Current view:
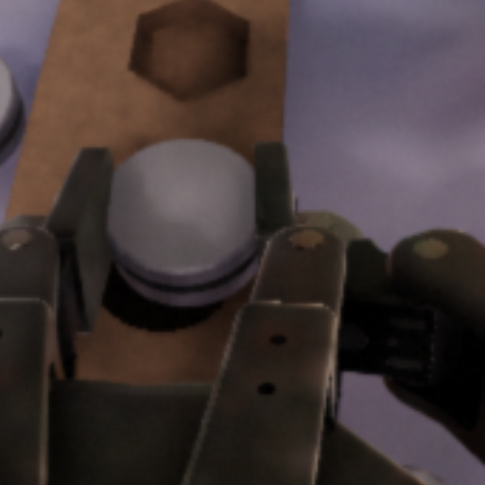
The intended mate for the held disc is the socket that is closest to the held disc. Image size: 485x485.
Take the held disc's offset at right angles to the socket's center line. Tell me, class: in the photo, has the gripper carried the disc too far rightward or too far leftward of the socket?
It has carried it too far rightward.
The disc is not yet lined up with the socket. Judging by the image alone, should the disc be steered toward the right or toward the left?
Toward the left
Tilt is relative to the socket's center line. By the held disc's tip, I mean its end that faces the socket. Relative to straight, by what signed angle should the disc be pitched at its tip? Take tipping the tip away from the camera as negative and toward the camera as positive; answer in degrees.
-11.3°
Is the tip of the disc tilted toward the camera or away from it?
toward
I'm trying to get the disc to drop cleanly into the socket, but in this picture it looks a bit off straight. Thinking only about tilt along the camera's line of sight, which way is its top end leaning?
Away from the camera
